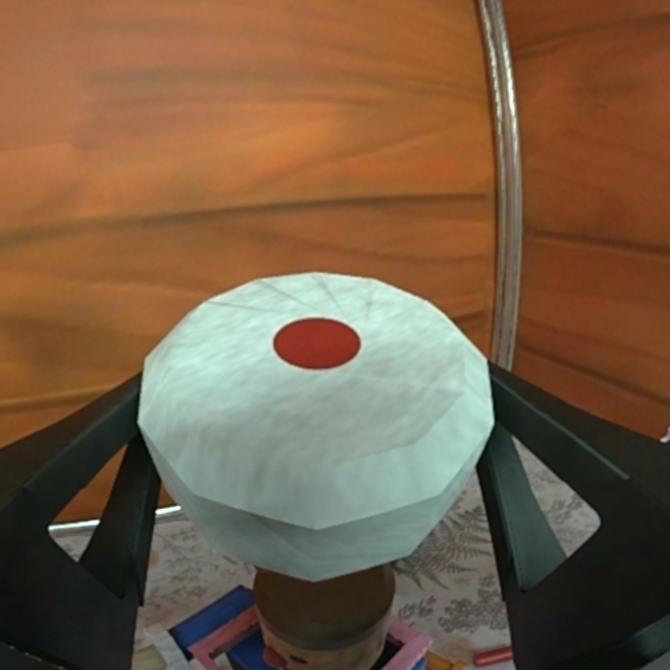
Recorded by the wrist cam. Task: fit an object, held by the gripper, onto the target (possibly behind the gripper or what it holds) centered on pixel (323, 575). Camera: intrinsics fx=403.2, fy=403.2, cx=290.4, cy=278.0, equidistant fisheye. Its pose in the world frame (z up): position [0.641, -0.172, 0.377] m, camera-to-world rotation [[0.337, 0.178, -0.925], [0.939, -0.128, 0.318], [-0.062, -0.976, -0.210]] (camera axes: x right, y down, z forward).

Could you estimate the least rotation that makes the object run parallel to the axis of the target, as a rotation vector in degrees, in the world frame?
[-3, -15, 0]
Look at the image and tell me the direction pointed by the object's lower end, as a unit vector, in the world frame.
[-0.26, 0.06, -0.96]
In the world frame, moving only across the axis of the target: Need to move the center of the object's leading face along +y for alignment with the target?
No
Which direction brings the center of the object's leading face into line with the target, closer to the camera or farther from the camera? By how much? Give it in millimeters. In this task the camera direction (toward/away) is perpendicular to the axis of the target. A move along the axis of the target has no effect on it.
12 mm closer
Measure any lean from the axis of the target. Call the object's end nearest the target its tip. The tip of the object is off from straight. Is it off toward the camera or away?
away
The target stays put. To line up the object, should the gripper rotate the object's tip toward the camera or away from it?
Rotate the tip 15° toward the camera.
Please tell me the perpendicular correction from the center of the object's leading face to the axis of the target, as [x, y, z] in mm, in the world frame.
[12.1, -2.3, 0.0]
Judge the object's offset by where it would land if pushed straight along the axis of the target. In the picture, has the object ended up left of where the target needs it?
Yes
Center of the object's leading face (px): x=313, y=497
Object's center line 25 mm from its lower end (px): x=314, y=448
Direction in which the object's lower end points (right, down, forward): [0.03, 0.89, 0.46]
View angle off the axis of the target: 35°
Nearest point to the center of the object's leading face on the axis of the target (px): x=322, y=525
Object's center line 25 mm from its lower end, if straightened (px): x=310, y=431
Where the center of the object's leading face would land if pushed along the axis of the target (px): x=315, y=548
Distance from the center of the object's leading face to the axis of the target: 12 mm
